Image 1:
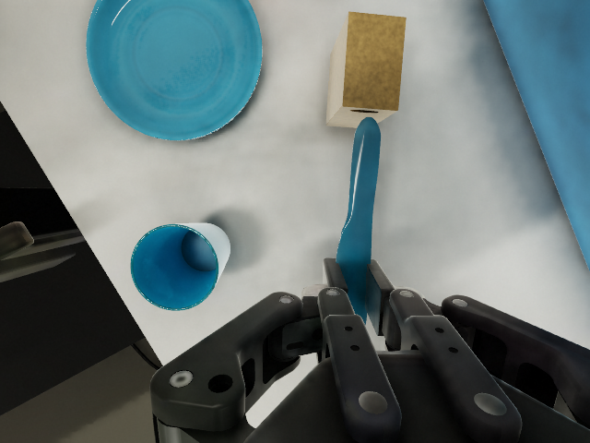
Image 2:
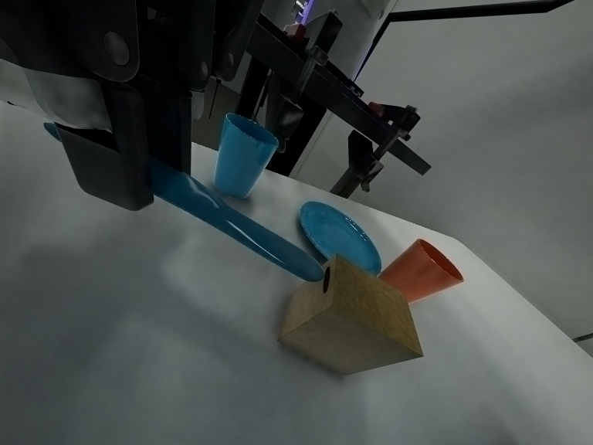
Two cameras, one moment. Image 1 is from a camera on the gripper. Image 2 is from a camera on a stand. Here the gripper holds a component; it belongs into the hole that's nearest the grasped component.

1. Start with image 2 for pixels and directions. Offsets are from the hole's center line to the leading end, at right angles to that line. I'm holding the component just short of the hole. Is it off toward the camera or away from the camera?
It's off toward the camera.

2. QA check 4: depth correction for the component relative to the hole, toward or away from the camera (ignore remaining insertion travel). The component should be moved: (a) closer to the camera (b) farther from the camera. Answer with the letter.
b

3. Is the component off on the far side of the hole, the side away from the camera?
No
